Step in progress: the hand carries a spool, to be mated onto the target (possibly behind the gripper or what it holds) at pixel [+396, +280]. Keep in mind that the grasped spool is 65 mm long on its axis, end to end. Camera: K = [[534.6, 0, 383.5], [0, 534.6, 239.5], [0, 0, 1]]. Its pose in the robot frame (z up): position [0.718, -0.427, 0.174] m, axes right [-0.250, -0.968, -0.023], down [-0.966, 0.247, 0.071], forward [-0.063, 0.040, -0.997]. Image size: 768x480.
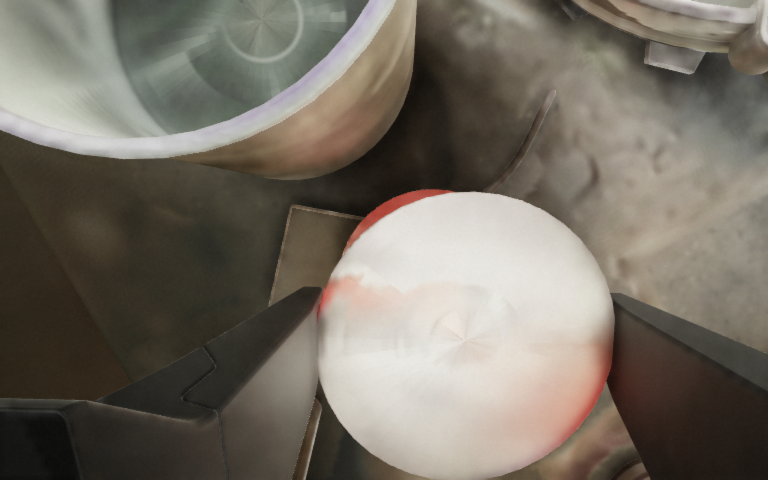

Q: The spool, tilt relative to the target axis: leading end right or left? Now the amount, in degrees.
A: Left, 1 degree
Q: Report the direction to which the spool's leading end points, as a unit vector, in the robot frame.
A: [0.04, 0.02, -1.00]
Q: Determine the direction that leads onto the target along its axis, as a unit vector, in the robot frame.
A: [0.00, 0.00, -1.00]
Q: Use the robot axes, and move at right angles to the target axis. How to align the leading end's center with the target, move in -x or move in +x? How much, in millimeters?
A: +x, 1.4 mm
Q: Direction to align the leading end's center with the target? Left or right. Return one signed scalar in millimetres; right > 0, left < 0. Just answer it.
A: -10.4
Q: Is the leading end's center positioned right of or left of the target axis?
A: Right
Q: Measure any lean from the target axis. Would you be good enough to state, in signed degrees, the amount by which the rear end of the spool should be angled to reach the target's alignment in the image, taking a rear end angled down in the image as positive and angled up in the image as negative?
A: -2°
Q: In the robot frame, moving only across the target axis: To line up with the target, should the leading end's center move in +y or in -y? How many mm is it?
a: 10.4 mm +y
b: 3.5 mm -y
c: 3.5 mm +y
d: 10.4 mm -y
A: a
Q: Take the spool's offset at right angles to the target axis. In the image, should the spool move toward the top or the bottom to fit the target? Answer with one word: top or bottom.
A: bottom
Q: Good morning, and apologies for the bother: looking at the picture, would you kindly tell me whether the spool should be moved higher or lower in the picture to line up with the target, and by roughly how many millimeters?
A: Lower, by 1.3 mm
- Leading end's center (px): (429, 279)
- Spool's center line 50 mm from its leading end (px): (450, 320)
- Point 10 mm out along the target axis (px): (396, 285)
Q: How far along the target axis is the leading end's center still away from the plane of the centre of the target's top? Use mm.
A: Unclear from nearly end-on: probably 1 to 19 mm. A look from the side would settle it.
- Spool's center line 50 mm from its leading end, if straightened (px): (444, 313)
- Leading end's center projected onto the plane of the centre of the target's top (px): (428, 277)
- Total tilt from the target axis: 2 degrees
